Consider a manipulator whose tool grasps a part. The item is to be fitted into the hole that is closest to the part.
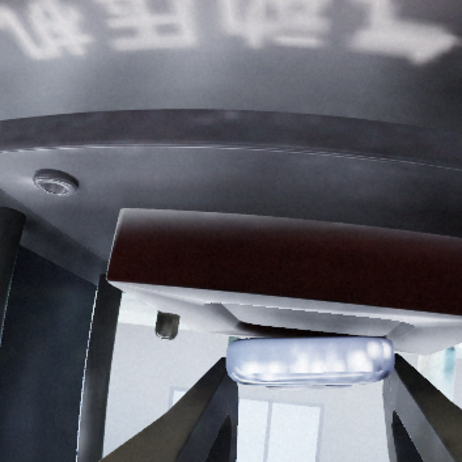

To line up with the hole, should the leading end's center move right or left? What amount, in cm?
0.00 cm

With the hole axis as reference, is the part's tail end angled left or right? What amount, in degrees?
right, 7°

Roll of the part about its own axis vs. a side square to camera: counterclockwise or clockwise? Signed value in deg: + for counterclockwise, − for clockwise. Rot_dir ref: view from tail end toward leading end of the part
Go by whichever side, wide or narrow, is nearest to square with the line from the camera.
-2

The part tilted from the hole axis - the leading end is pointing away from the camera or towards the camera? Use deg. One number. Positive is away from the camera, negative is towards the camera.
-1

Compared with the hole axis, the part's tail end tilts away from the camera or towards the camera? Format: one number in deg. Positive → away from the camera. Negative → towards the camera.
1

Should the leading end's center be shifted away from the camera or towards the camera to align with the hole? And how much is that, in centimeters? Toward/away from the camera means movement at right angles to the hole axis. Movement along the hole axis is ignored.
Unclear from this view: probably between 0.60 cm towards and 0.50 cm away. I'd look again from closer, or from another side.

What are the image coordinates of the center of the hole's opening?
[310, 329]

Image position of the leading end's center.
[308, 344]

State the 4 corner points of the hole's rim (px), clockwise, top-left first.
[194, 299], [423, 323], [387, 348], [237, 332]

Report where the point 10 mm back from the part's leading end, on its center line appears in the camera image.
[309, 383]

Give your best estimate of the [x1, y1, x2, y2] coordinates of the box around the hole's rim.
[194, 299, 423, 348]

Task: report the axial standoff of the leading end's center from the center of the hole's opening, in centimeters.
0.40 cm

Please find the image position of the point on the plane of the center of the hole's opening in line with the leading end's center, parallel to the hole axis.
[310, 329]

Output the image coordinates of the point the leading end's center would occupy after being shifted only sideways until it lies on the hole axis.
[308, 344]

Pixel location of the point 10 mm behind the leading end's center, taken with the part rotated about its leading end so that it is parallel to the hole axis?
[304, 383]
